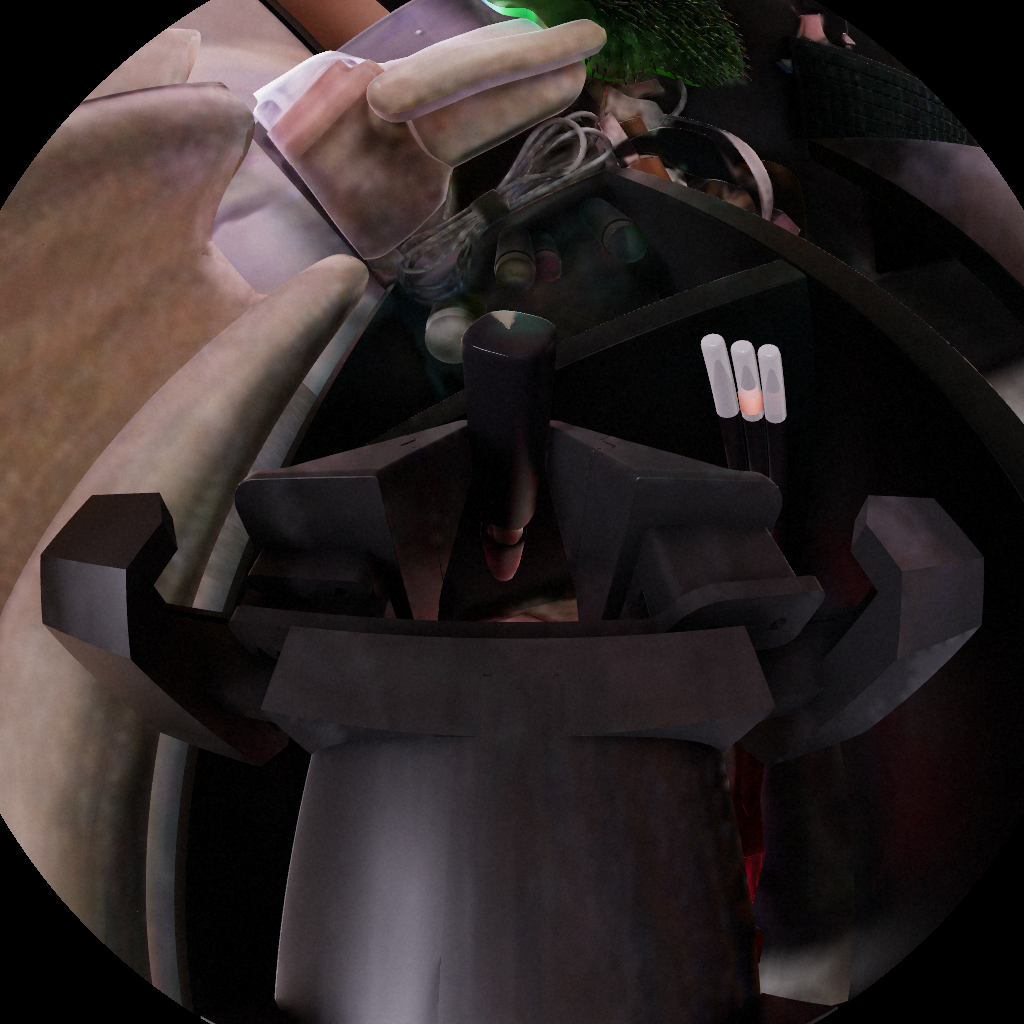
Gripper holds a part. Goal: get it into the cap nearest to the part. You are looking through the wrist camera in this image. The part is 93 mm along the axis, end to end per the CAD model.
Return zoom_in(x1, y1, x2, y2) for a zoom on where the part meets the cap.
zoom_in(460, 450, 590, 580)
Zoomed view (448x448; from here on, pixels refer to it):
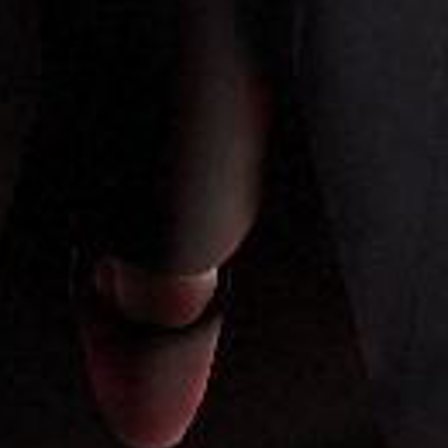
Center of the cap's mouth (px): [149, 273]
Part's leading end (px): [166, 288]
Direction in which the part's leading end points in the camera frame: [-0.01, 0.55, 0.84]
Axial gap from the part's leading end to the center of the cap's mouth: 1 mm
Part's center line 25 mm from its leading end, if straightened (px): [170, 147]
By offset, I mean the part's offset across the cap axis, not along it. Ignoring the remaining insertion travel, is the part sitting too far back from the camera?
No.
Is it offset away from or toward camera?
Toward
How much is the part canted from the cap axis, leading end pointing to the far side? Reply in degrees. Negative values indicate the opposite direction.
6
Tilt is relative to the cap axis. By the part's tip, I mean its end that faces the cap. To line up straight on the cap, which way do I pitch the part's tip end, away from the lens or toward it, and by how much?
Toward the lens, 6°
